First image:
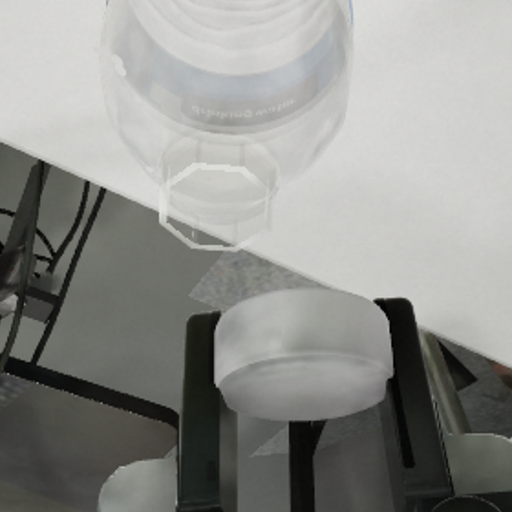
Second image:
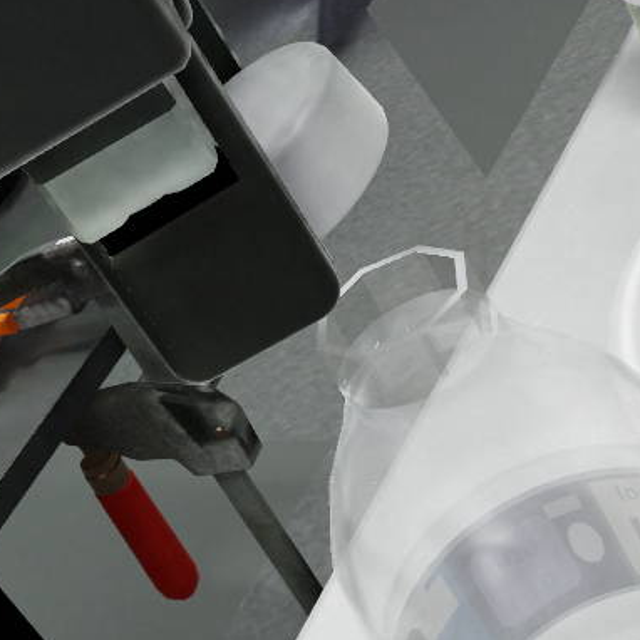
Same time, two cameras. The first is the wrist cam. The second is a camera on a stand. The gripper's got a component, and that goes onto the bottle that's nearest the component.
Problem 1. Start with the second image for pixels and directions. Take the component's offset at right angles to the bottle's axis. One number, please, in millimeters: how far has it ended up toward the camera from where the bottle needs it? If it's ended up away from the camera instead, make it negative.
+15.3 mm
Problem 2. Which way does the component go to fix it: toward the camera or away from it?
Away from the camera, 15.3 mm.
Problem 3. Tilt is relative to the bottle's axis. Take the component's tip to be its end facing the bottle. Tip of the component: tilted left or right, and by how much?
Right by 12.6°
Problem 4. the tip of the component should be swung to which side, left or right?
left
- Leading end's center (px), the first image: (301, 327)
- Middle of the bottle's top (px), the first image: (217, 209)
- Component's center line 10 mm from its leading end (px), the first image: (304, 381)
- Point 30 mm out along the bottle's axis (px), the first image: (209, 329)
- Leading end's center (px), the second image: (295, 195)
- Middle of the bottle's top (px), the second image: (390, 301)
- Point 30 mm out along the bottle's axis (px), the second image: (289, 131)
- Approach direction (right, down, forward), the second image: [0.51, 0.73, 0.46]
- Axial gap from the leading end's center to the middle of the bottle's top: 29.0 mm
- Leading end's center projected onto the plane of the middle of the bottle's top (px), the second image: (398, 366)
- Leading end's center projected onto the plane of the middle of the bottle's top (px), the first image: (297, 212)
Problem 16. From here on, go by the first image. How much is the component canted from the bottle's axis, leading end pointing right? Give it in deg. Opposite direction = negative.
-2.3
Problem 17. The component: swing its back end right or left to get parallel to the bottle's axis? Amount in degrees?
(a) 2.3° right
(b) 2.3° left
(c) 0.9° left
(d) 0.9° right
b
